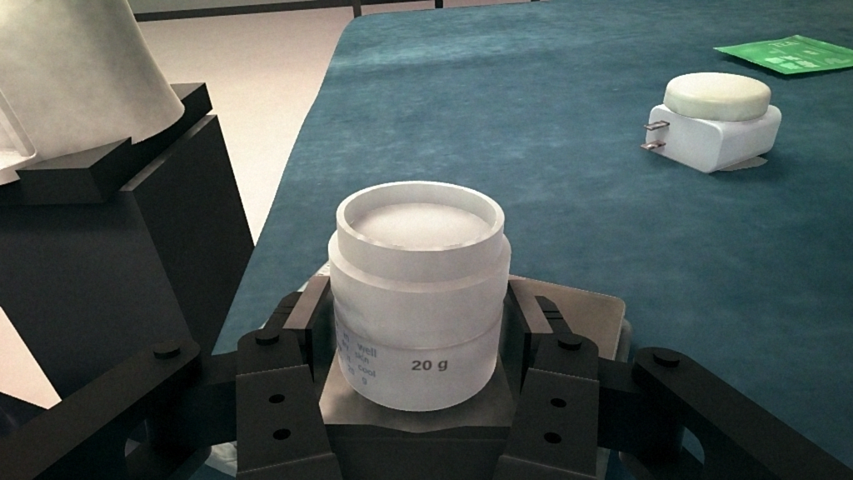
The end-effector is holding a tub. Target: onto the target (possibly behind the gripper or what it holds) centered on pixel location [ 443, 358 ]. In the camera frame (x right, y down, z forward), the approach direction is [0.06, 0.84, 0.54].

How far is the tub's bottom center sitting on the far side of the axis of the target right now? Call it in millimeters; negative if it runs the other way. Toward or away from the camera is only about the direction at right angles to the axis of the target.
-5.0

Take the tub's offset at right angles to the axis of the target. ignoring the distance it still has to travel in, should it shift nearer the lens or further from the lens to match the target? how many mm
further from the lens, 5.0 mm

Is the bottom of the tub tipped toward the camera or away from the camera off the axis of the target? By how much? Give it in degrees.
Toward, 5.3 degrees

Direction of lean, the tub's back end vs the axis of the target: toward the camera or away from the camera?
Away

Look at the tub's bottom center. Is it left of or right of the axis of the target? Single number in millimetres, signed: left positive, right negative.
8.2

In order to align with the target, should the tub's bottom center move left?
No

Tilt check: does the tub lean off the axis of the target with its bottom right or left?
Left

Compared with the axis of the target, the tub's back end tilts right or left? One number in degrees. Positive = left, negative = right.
-5.2
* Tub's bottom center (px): (417, 357)
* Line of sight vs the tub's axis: 50.0 degrees
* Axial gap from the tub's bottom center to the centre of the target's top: 6.4 mm
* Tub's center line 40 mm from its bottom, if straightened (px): (406, 249)
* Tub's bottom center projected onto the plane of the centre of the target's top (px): (418, 371)
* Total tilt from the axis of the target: 7.4 degrees
